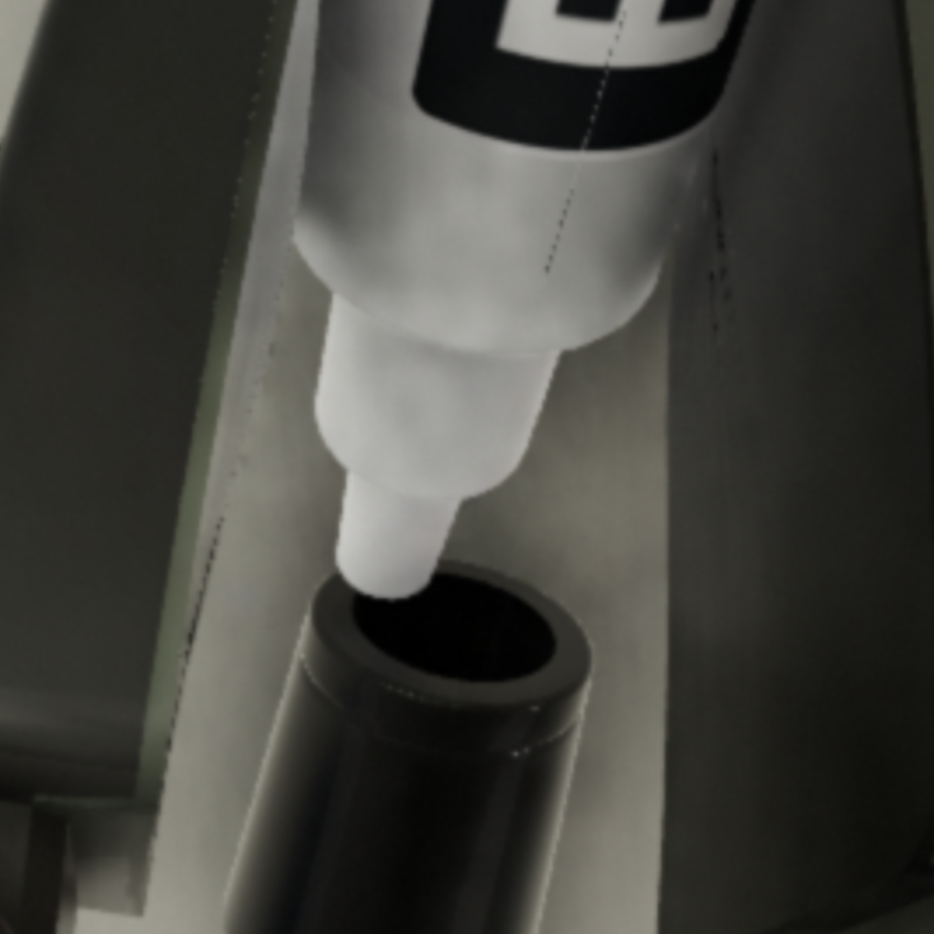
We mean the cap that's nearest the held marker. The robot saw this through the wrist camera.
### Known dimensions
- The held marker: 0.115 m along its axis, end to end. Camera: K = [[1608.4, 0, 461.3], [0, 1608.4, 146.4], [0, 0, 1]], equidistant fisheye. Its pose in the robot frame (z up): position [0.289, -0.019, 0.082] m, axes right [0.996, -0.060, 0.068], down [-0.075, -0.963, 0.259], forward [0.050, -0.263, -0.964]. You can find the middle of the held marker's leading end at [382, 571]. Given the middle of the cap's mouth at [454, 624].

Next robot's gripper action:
Tilt the held marker's tail end 2 deg to the left and 22 deg further from the camera, pivoting on its leading end. Shift the held marker 4.4 mm to the right. Then push it straight in.
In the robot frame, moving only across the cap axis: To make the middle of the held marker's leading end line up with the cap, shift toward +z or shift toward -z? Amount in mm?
+z, 2.3 mm
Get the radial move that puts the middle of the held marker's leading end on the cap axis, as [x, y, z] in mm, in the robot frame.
[3.9, -1.1, 2.3]
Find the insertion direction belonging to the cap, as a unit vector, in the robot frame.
[-0.27, -0.96, 0.01]
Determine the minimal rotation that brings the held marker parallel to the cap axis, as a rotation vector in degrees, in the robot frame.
[-21, 6, -1]
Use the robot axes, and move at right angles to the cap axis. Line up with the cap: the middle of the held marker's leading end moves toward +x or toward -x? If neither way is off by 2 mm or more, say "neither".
+x
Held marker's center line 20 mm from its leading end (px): [453, 297]
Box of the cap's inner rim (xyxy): [352, 571, 554, 682]
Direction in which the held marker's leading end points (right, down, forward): [-0.19, 0.79, 0.58]
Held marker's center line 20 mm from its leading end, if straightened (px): [459, 220]
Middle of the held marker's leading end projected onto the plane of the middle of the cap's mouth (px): [377, 591]
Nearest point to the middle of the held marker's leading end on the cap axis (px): [459, 604]
